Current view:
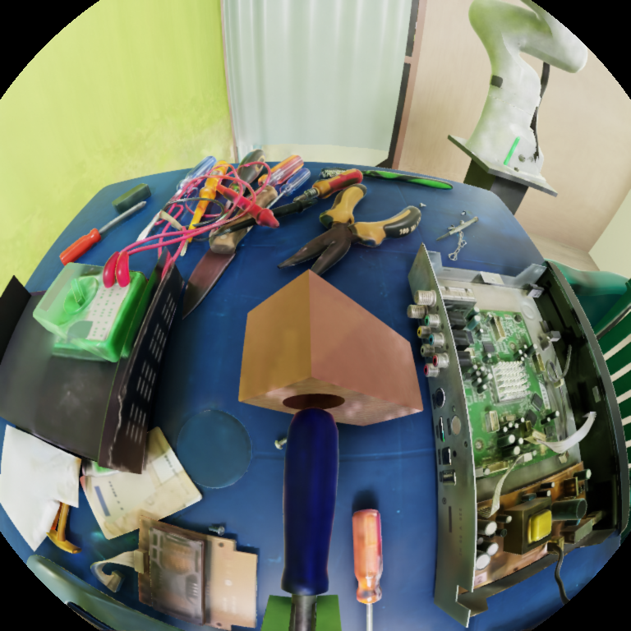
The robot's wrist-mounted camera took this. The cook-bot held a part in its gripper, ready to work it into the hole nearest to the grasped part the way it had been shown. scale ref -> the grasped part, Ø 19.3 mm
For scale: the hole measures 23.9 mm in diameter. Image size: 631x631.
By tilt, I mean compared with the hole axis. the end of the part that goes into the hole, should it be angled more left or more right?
left
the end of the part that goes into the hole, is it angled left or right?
right
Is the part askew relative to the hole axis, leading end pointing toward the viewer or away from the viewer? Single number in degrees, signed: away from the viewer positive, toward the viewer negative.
+8
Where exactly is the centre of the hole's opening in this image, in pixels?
(313, 402)
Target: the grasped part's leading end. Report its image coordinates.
(314, 410)
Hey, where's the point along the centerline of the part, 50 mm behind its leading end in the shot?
(307, 540)
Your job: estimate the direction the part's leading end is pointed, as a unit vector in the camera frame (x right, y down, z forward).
[0.04, -0.74, 0.68]
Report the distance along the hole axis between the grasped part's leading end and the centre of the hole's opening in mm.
2.4 mm
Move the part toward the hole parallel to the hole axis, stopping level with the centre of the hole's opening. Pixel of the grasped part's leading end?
(314, 404)
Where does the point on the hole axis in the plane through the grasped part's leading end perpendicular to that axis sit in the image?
(313, 408)
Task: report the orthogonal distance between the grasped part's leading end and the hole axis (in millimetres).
2.8 mm
